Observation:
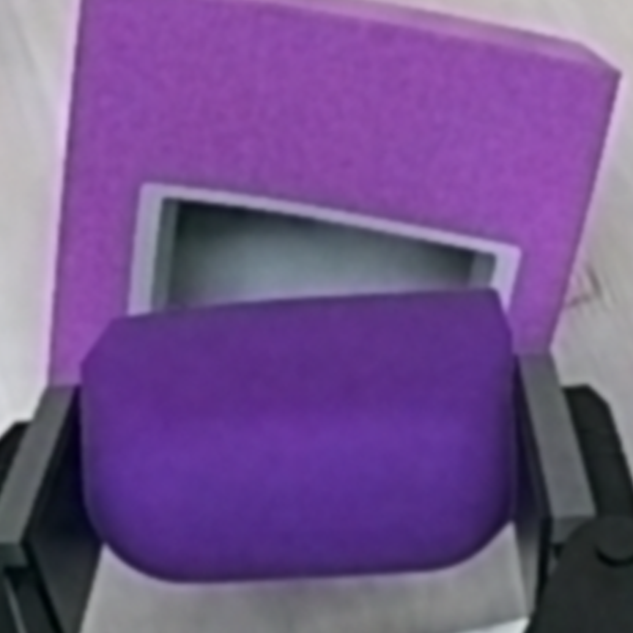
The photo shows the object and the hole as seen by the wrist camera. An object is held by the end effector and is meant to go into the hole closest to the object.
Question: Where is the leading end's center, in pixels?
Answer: (310, 385)
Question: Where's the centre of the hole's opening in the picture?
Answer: (317, 302)
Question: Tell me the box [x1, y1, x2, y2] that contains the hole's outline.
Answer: [143, 191, 500, 406]
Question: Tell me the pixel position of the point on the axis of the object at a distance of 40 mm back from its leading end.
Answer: (293, 513)
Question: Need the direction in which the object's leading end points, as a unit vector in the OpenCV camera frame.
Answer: [0.14, -0.38, 0.91]
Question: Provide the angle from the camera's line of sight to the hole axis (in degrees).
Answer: 22°
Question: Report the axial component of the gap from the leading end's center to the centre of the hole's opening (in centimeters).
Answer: 3.68 cm
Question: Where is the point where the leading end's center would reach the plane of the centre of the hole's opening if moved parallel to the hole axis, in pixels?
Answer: (319, 300)
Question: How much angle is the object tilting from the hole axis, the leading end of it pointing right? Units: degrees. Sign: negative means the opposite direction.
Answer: 0
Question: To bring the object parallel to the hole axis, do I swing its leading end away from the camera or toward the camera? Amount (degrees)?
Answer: Toward, 2°
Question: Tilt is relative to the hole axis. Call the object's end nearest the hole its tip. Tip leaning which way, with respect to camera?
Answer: Away from the camera.
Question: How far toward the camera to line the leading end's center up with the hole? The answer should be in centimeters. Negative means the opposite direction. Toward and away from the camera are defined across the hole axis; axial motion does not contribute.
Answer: -0.05
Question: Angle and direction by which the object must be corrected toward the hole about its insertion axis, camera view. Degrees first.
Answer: 15° clockwise
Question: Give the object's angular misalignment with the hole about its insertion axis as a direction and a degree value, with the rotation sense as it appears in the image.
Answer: anticlockwise 15 deg
